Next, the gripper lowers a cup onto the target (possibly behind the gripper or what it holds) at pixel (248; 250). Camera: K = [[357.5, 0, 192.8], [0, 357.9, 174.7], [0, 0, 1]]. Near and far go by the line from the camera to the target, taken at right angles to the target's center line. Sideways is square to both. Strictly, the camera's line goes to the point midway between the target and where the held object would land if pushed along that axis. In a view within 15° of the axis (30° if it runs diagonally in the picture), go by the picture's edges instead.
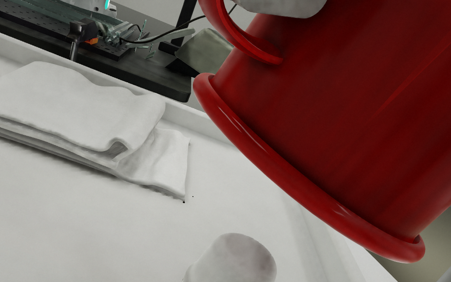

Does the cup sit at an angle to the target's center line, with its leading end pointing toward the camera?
yes
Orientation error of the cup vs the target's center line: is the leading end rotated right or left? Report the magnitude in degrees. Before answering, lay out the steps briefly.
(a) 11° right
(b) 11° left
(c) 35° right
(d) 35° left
Leading end at (298, 162)
50 mm back along its center line: (409, 34)
If it were straight, that would be at (381, 16)
The difference has a component of 35.0 px right
At about 3.58 px/mm, that's 35.0 / 3.58 = 9.8 mm
Its back end leans asin(9.8 / 50) = 11° that way, so its leading end points left
Answer: b
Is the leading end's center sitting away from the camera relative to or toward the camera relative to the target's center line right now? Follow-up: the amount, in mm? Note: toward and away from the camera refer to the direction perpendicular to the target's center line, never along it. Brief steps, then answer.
Leading end at (298, 162), target at (248, 250)
Gap along the axis ≈ 40.9 mm
Pushed straight on, it lands at (248, 249)
Its miss has a component of 0.4 px away from the camera
Scale that way ≈ 1.33 px/mm
Offset = 0.4 / 1.33 = 0.3 mm
Answer: 0.3 mm away
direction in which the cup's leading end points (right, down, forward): [-0.55, 0.75, 0.37]
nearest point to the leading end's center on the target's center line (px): (298, 162)
